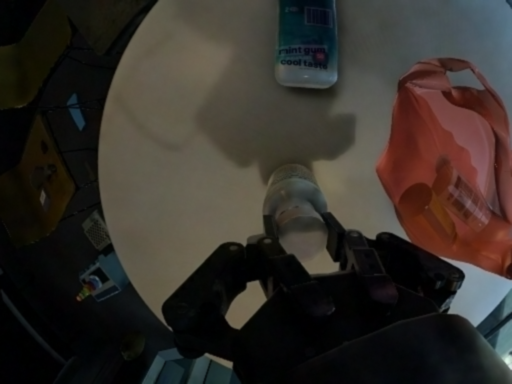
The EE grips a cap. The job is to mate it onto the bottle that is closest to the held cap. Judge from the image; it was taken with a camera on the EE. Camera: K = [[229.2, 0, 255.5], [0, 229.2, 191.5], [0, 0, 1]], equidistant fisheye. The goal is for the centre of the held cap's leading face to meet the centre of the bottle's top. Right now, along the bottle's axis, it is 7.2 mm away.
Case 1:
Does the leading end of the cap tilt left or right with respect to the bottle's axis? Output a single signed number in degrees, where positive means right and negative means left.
-8

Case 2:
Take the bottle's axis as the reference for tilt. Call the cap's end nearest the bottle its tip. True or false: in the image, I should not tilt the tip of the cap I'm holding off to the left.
True

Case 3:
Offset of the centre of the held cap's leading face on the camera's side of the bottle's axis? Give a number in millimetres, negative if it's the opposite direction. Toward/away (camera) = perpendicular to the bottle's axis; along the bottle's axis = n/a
-1.6

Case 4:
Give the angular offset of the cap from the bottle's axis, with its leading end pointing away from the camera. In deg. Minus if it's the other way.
-3
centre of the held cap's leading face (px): [298, 231]
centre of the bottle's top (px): [296, 225]
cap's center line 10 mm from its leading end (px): [300, 238]
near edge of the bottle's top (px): [294, 206]
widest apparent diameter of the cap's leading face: 54 px
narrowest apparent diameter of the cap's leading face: 45 px
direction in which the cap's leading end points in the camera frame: [-0.03, -0.35, 0.94]
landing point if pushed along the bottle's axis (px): [297, 227]
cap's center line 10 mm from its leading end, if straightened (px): [298, 238]
